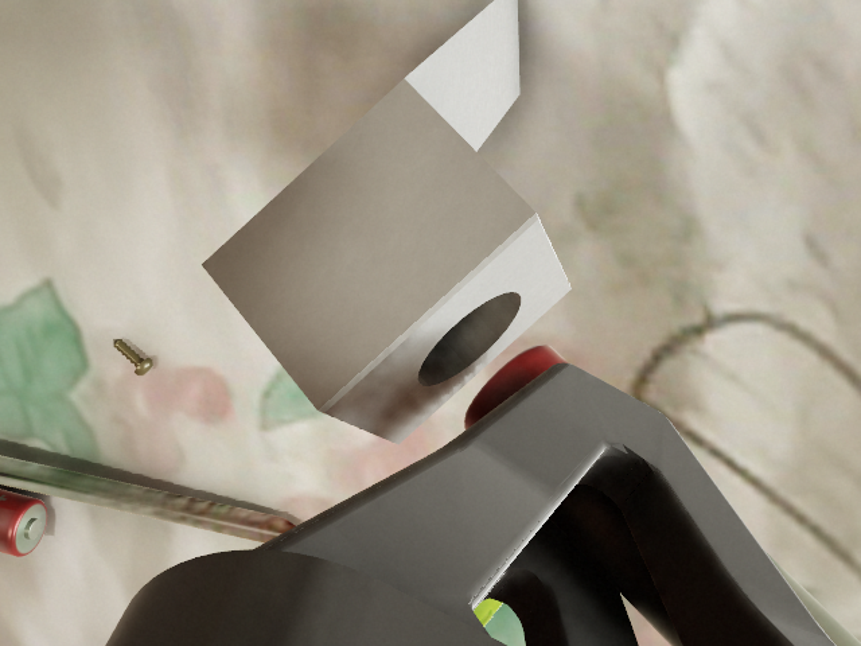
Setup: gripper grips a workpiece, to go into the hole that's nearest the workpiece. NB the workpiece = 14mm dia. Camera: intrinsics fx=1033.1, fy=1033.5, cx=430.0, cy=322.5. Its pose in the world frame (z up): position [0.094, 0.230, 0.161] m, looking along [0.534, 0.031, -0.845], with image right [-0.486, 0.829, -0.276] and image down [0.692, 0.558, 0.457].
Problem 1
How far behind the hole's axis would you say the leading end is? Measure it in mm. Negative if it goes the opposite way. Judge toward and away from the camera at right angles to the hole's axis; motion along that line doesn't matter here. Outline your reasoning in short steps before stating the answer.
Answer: Leading end at (498, 378), hole at (470, 340)
Gap along the axis ≈ 4.8 mm
Pushed straight in, it lands at (472, 349)
Its miss has a component of 8.4 px away from the viewer
Scale that way ≈ 2.55 px/mm
Offset = 8.4 / 2.55 = 3.3 mm
=> 3.3
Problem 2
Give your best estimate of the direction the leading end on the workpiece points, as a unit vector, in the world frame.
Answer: [0.05, -0.90, -0.43]
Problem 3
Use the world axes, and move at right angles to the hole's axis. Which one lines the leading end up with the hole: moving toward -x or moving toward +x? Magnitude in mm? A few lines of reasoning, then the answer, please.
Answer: Move to the right ≈ 0.6 mm, along [-0.83, 0.25, -0.50]
Move away from the viewer ≈ -3.3 mm, along [0.56, 0.36, -0.75]
x: 0.6 × -0.83 + -3.3 × 0.56 = -2.3 mm
=> -x, 2.3 mm
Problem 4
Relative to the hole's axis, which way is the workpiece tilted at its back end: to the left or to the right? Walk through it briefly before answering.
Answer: Leading end at (498, 378)
10 mm back along its center line: (557, 438)
If it were straight, that would be at (554, 442)
The difference has a component of 4.9 px to the right
At about 8.77 px/mm, that's 4.9 / 8.77 = 0.6 mm
Its back end leans asin(0.6 / 10) = 3° that way, so its leading end points to the left
=> right
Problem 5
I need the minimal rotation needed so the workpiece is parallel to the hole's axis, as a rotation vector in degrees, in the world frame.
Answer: [1, 1, -3]
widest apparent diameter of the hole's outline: 134 px
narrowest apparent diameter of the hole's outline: 41 px
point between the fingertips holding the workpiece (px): (569, 443)
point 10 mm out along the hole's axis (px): (526, 403)
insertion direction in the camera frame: [-0.62, -0.71, 0.34]
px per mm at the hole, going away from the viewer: 2.6
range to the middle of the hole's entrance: 12.0 cm
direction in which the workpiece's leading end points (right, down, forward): [-0.66, -0.66, 0.36]
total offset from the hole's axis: 3.3 mm
